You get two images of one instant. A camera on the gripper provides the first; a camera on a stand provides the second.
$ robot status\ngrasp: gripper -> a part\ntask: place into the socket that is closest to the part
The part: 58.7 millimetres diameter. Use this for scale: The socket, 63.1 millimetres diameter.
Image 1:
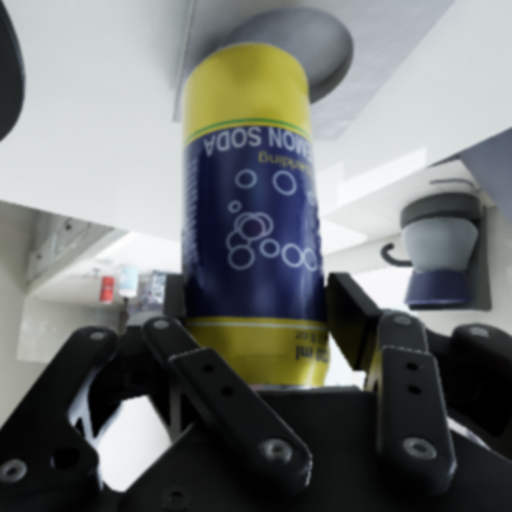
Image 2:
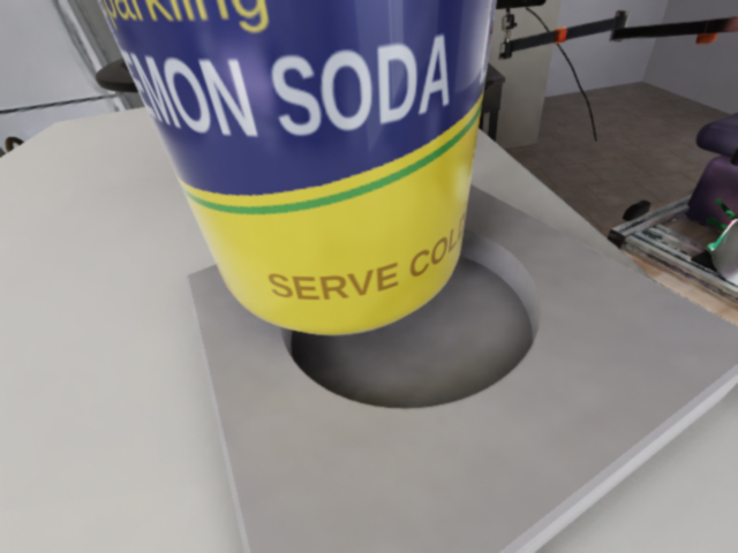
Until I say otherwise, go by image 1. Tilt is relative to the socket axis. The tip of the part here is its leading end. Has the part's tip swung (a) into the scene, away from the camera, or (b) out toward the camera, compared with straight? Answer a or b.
a
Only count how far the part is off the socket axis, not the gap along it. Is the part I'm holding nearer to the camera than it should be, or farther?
It's farther than it should be.
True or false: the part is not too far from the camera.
False
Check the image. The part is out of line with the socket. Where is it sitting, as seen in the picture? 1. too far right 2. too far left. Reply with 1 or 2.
2
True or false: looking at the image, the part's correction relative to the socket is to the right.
True
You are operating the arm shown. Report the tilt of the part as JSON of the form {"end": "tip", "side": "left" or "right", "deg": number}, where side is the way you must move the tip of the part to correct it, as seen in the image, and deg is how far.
{"end": "tip", "side": "right", "deg": 4}
